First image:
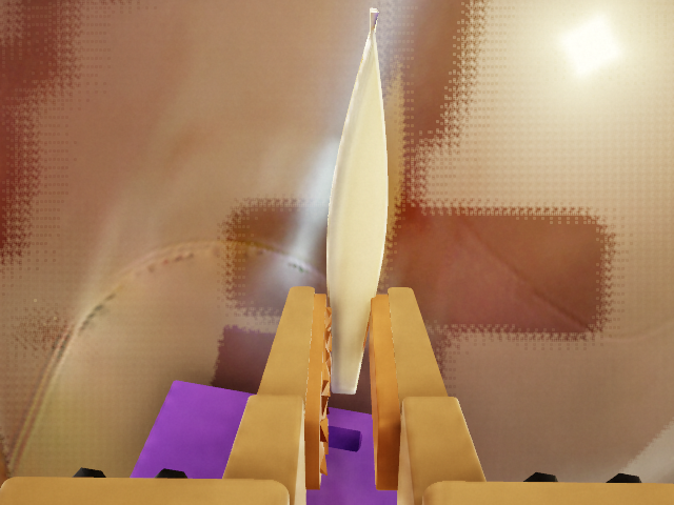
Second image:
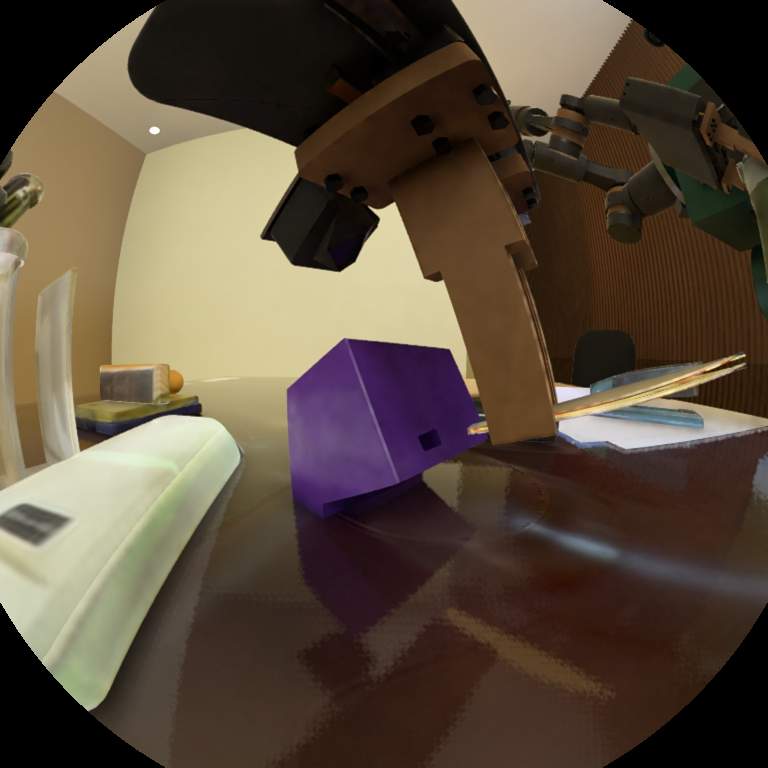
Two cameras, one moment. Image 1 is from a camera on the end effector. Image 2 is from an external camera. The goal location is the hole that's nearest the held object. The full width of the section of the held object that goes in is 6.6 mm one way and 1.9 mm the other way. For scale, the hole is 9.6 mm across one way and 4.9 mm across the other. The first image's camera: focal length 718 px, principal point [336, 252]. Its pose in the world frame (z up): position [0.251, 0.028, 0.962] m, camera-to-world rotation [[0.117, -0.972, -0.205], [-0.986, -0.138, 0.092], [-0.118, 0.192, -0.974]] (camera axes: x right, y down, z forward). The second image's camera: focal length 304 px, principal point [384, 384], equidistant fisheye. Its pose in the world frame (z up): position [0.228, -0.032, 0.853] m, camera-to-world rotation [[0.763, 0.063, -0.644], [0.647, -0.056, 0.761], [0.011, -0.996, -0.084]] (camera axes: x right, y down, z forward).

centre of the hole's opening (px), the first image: [337, 437]
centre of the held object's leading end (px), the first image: [343, 391]
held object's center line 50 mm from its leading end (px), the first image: [364, 136]
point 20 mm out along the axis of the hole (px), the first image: [342, 371]
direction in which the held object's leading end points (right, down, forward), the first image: [-0.06, 0.87, 0.48]
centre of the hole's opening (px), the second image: [430, 439]
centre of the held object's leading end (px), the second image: [470, 429]
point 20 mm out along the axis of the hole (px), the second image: [494, 411]
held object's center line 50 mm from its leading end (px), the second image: [676, 381]
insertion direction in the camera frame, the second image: [-0.67, 0.42, 0.60]
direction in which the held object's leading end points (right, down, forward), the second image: [-0.74, 0.23, 0.63]
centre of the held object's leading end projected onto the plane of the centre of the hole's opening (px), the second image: [431, 445]
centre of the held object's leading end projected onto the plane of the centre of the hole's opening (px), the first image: [340, 431]

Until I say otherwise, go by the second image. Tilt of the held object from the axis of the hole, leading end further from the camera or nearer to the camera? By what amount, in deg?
nearer, 1.1°

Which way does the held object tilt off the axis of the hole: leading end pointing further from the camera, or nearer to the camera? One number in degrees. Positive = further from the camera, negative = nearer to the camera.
-1.1

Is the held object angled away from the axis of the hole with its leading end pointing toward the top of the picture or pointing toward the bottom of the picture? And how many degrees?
up, 11.6°

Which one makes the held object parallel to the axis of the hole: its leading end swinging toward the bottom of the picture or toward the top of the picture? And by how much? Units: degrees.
down, 11.6°

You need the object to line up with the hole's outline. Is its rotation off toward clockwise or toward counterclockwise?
It's off toward counterclockwise.

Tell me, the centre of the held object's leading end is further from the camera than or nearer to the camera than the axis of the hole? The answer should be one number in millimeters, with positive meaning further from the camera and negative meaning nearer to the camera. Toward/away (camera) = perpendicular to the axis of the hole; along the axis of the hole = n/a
-0.3
